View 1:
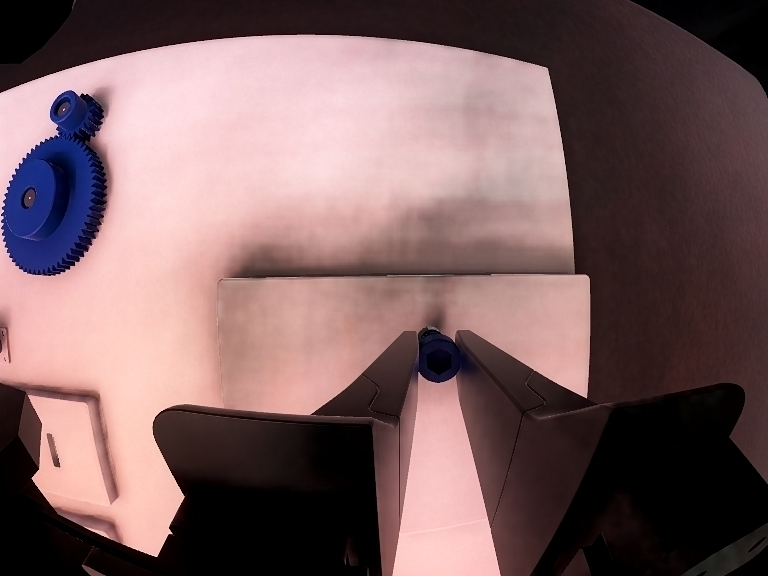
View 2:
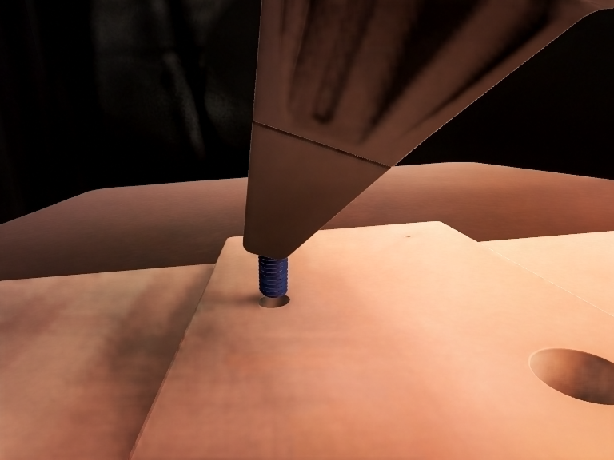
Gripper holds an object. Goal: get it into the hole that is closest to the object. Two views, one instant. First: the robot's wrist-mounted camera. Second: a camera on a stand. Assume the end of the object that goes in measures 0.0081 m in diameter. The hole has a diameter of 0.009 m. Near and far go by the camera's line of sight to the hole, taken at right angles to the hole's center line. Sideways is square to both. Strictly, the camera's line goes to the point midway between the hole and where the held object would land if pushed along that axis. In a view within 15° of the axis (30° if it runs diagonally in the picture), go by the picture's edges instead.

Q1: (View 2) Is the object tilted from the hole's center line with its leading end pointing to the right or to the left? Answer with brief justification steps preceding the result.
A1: Leading end at [273, 289]
10 mm back along its center line: [273, 260]
If it were straight, that would be at [270, 257]
The difference has a component of 2.4 px to the right
At about 3.59 px/mm, that's 2.4 / 3.59 = 0.7 mm
Its rear end leans asin(0.7 / 10) = 4° that way, so its leading end points to the left
Answer: Left
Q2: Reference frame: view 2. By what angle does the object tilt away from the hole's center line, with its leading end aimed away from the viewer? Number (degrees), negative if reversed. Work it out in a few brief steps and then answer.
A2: If it were straight, the object would be seen about 66° from end-on
It's seen about 53° from end-on
Its rear end leans 66 - 53 = 13° toward the viewer, so its leading end points away from the viewer
Answer: 13
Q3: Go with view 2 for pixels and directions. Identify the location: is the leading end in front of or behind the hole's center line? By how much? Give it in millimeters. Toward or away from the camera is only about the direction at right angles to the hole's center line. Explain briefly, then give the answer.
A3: View 2: leading end at [273, 289], hole at [274, 300]
View 1: leading end at [431, 340], hole at [429, 339]
Let g be the gap along the axis, d the offset away from view 2's camera, and s the offset to the right in view 2
s ≈ 0.1 mm
In view 2 it looks 3.1 mm out along the axis: 0.91 g + 0.42 d = 3.1
In view 1 it looks 1.0 mm out along the axis: 0.31 g + 0.85 d + 0.42 s = 1.0
Solving: g = 3.5 mm, d = -0.1 mm
Answer: In front, 0.1 mm
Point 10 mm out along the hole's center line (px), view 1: [438, 342]
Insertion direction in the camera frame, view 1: [-0.17, 0.02, 0.99]
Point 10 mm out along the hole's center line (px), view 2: [271, 268]
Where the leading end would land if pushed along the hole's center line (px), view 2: [274, 300]
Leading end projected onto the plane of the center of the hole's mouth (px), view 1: [428, 339]
